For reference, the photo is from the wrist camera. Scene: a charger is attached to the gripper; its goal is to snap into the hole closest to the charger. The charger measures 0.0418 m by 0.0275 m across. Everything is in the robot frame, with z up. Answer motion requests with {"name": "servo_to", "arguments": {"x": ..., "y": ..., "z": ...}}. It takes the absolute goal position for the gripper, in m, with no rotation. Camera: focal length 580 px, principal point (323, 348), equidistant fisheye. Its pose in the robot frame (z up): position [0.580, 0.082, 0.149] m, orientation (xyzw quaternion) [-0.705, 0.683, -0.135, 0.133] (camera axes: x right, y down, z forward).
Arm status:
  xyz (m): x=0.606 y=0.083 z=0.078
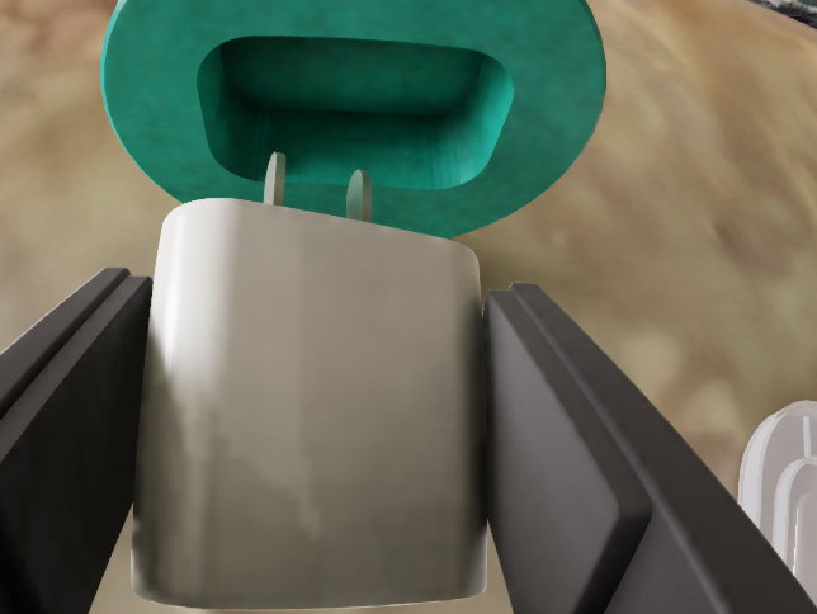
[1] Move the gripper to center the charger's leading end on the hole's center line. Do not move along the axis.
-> {"name": "servo_to", "arguments": {"x": 0.606, "y": 0.078, "z": 0.078}}
